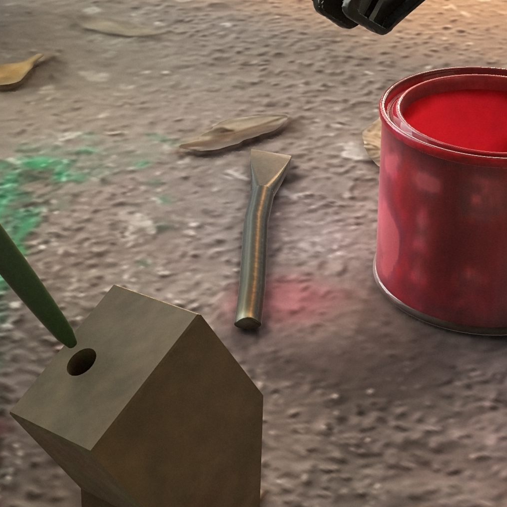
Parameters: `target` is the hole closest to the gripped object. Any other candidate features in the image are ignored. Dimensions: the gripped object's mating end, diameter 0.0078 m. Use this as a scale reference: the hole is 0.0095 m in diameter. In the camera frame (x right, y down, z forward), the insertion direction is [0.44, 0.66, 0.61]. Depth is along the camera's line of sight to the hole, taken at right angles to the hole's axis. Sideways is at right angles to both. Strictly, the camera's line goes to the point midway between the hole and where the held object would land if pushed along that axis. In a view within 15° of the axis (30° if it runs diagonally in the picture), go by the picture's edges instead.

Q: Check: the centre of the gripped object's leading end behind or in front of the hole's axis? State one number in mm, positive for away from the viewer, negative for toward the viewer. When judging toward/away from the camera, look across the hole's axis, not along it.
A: 4.1
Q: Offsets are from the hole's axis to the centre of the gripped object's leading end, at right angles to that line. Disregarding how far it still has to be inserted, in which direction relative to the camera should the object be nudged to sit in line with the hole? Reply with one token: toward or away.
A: toward
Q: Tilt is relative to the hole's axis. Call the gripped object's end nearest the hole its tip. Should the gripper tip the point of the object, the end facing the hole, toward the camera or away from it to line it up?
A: Toward the camera
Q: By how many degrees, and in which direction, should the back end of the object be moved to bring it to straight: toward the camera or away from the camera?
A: 6°, away from the camera
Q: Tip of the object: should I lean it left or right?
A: Right.
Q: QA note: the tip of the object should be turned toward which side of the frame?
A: Right
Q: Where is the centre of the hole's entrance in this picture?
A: (81, 361)
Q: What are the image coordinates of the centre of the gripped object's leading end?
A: (72, 343)
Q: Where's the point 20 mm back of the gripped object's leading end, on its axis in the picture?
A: (39, 300)
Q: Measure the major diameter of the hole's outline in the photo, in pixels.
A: 35 px
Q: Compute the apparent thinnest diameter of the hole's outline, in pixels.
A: 21 px
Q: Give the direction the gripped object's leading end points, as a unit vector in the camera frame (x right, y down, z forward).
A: [0.35, 0.65, 0.67]
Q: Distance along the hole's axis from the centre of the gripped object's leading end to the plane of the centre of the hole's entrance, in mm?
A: 3.8 mm
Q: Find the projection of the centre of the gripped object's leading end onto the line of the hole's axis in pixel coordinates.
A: (74, 353)
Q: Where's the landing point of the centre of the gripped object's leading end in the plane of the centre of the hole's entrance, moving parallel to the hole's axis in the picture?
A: (79, 352)
